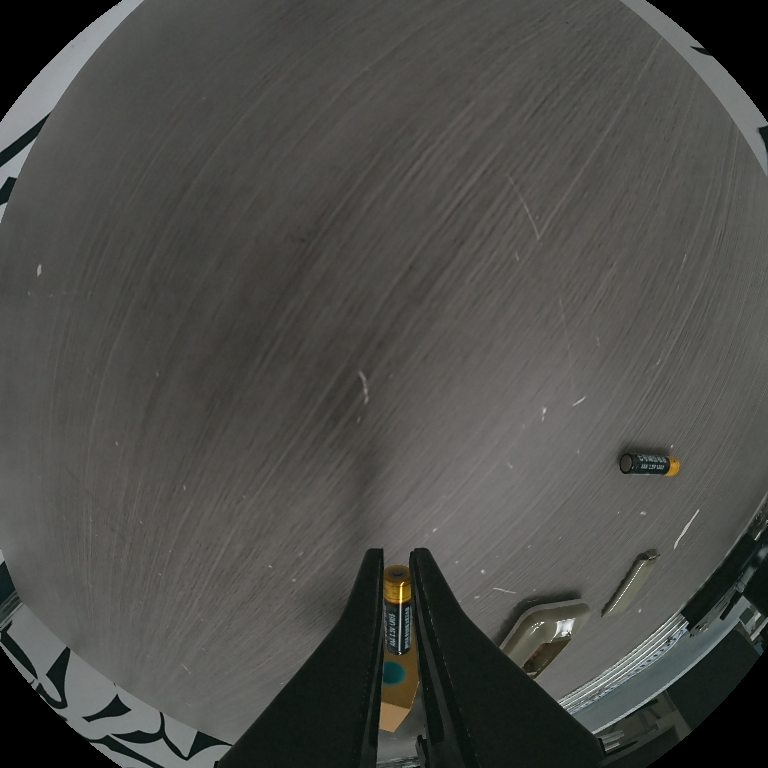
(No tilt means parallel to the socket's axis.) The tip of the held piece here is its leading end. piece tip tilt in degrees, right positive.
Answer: 11.7

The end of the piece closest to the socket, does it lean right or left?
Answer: It leans right.

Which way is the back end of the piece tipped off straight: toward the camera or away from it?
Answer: The back end is tipped away from the camera.

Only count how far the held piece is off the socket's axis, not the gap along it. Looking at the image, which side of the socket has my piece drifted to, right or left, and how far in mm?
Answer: Left, 1 mm

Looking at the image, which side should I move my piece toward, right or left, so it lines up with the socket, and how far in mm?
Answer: Right, 1 mm

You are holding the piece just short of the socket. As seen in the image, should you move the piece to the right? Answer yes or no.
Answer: Yes
